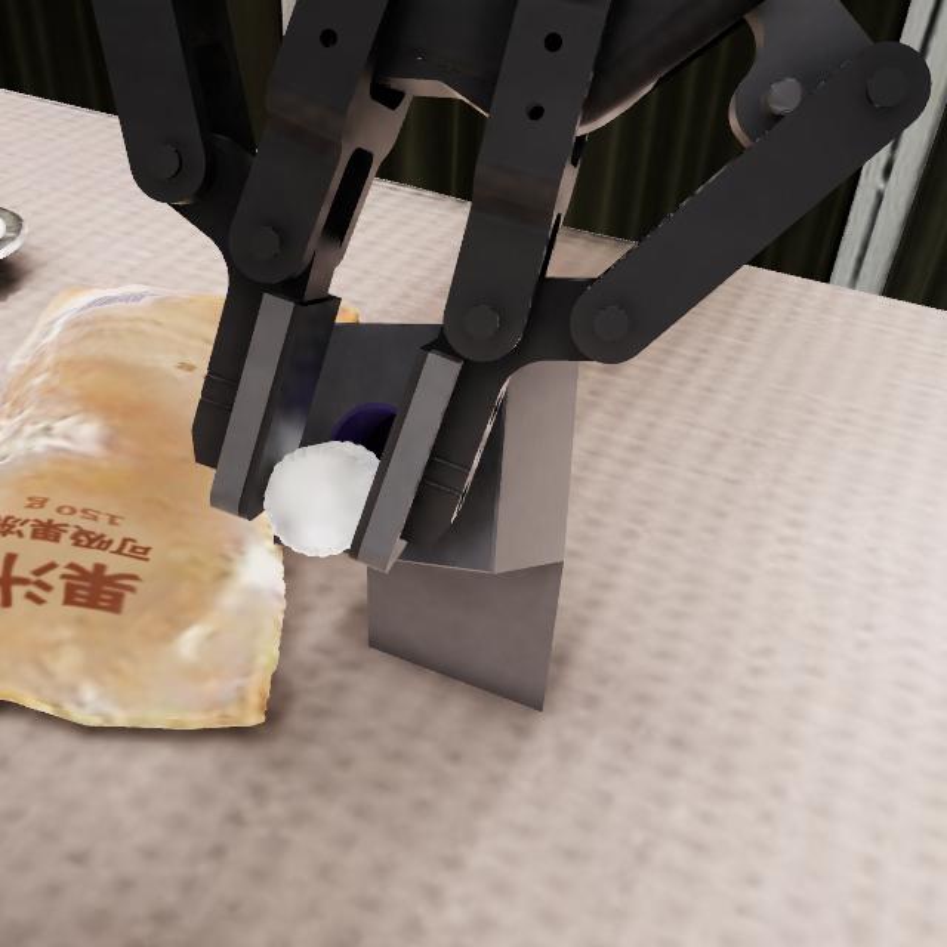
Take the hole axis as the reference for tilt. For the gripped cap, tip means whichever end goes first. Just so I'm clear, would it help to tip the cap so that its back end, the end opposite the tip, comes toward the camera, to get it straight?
No
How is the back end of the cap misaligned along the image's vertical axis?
Tilted down
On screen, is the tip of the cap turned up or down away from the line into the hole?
up
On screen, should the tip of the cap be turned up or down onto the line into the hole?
down
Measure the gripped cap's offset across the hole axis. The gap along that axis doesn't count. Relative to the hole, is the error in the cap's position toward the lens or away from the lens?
Away from the lens
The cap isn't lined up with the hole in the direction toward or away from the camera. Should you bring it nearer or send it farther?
Nearer
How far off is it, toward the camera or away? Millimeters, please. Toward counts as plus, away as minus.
-3.0 mm
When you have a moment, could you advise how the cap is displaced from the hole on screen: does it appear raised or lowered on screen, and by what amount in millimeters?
Lowered, 6.1 mm
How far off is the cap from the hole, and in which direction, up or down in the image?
6.1 mm down
